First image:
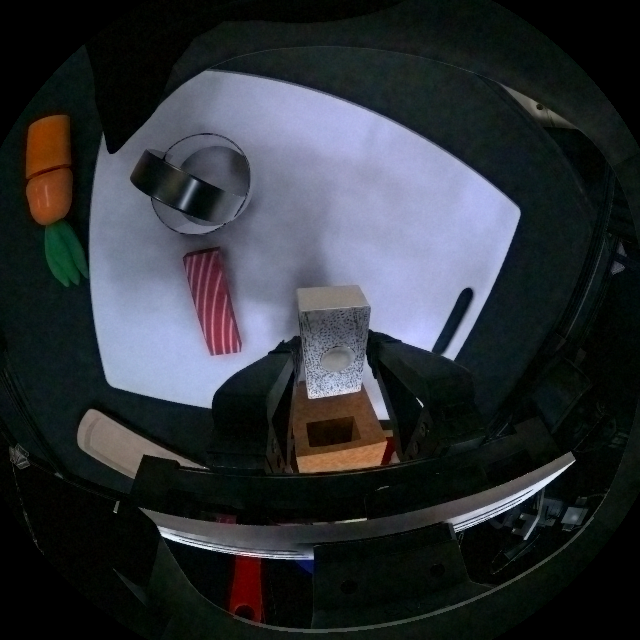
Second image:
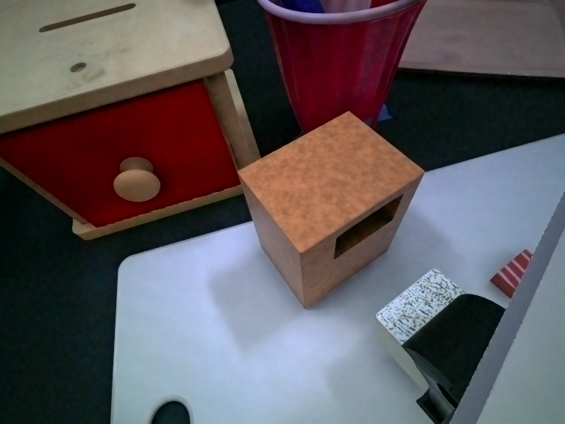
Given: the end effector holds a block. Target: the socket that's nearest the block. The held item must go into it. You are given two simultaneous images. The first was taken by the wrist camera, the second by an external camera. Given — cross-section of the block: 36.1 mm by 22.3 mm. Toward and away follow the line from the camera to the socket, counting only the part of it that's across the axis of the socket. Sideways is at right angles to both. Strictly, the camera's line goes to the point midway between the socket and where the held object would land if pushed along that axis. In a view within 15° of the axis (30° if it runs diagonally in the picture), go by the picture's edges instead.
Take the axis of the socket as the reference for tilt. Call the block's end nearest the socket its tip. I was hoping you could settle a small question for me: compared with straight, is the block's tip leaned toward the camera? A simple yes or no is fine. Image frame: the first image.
No

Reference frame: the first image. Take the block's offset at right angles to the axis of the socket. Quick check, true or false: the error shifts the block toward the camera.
False

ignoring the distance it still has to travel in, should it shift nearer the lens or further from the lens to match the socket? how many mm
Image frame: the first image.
nearer the lens, 19.9 mm

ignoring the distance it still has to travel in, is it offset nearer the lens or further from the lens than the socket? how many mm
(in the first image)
further from the lens, 19.9 mm
